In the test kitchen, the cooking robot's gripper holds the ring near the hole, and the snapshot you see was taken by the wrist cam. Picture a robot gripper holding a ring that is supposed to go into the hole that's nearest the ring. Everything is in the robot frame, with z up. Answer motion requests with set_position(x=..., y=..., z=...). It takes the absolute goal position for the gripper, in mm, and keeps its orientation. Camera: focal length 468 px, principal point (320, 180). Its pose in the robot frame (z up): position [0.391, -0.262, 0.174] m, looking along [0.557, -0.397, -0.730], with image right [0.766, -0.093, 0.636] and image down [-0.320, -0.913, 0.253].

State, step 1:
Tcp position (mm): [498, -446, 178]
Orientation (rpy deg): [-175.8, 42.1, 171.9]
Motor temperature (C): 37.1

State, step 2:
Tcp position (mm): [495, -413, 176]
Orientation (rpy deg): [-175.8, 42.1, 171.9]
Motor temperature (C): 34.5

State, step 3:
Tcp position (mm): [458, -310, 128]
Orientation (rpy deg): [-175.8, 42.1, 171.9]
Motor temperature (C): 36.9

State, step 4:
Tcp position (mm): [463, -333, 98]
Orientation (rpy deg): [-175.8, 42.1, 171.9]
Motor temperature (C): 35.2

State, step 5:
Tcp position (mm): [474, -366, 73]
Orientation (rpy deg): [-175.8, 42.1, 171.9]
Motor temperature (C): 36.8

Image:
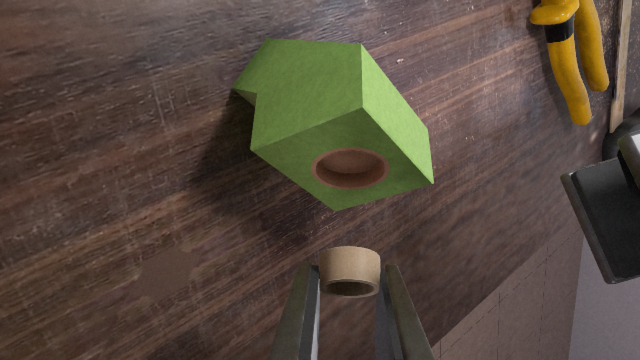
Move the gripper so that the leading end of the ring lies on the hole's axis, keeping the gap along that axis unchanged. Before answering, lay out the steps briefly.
Now at [474, -366, 73]
Move by [0, 1, 1]
x: 474 + 0 = 474
y: -366 + 1 = -365
z: 73 + 1 = 74
=> set_position(x=474, y=-365, z=74)
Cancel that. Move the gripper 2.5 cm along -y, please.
set_position(x=474, y=-391, z=73)
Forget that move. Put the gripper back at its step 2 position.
set_position(x=495, y=-413, z=176)
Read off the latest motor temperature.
36.8 C
